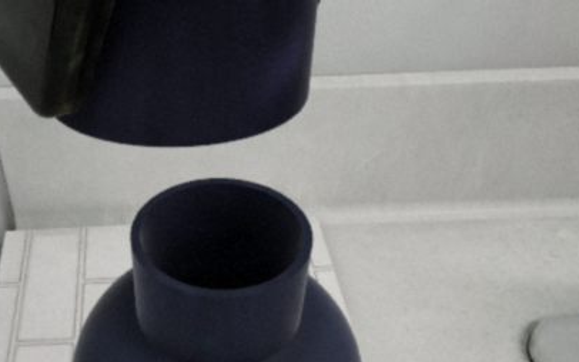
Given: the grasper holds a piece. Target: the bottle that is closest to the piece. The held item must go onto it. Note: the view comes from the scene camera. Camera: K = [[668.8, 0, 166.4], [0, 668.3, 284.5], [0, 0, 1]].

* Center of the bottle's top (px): [220, 231]
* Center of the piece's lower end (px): [176, 95]
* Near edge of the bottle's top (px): [222, 298]
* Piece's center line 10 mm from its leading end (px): [175, 32]
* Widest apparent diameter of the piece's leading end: 262 px
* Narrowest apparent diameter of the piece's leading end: 95 px
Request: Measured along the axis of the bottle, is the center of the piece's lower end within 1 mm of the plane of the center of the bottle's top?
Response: No
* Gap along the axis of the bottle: 32.0 mm
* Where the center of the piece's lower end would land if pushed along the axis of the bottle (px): [179, 241]
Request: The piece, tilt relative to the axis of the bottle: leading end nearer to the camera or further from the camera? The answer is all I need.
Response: Nearer
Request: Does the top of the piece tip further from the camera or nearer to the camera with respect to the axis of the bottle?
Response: Further
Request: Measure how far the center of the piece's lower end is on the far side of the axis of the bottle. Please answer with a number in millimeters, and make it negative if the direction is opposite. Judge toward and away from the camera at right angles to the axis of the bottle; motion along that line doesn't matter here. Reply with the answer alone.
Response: -3.1
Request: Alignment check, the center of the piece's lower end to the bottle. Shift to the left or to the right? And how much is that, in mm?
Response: 8.2 mm right
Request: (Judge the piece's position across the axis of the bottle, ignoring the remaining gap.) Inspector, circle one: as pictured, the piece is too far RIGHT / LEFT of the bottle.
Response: Left
